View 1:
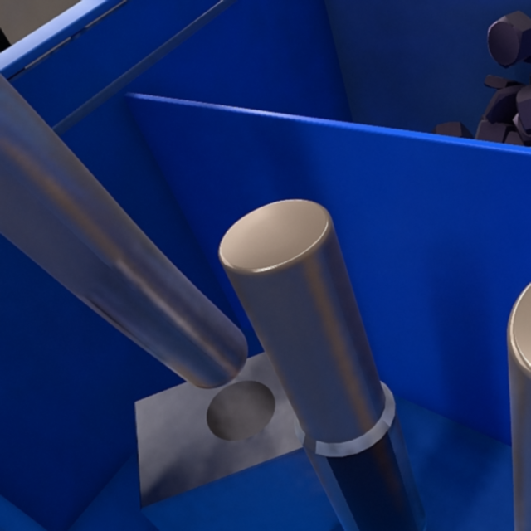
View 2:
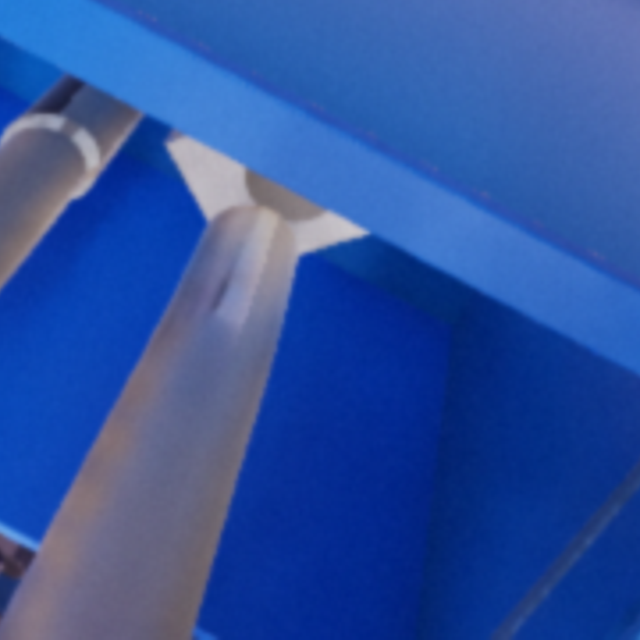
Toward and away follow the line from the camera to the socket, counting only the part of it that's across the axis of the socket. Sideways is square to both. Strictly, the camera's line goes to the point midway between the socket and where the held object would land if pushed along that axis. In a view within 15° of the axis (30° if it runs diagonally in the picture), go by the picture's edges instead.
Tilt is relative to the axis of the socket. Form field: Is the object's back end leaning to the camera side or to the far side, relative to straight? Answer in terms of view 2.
The back end leans 11° to the camera side.

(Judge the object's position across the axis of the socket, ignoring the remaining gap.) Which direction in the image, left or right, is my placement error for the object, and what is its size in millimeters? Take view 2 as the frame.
Left, 2.3 mm

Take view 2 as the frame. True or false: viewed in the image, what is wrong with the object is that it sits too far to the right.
False
